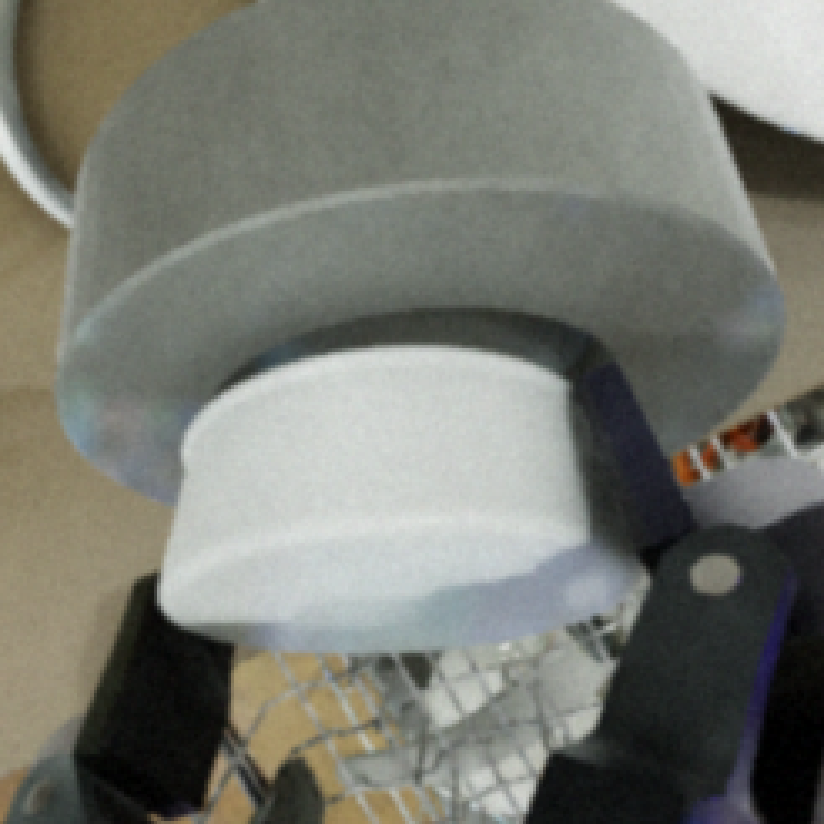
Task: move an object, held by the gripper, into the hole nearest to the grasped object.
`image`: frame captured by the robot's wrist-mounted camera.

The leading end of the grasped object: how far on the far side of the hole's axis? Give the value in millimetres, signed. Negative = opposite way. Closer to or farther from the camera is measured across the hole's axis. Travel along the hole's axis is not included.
-4.0
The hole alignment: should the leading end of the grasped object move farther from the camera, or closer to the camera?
farther
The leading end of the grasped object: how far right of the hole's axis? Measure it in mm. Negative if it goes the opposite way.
-4.8
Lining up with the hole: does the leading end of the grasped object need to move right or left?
right
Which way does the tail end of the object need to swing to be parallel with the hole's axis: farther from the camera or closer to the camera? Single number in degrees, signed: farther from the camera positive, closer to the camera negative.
1.4
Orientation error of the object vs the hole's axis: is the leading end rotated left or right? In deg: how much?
right, 1.4 degrees
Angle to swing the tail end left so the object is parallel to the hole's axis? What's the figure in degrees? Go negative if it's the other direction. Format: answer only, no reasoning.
-1.4
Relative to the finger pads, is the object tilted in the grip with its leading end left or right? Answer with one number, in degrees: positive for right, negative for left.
10.2
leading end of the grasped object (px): (386, 445)
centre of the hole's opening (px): (412, 426)
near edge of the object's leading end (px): (371, 338)
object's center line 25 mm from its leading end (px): (397, 587)
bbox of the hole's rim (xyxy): [204, 307, 625, 500]
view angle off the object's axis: 64.2 degrees
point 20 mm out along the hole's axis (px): (424, 533)
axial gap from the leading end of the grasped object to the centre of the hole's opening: 5.0 mm
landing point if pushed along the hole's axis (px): (384, 419)
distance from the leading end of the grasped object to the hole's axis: 6.3 mm
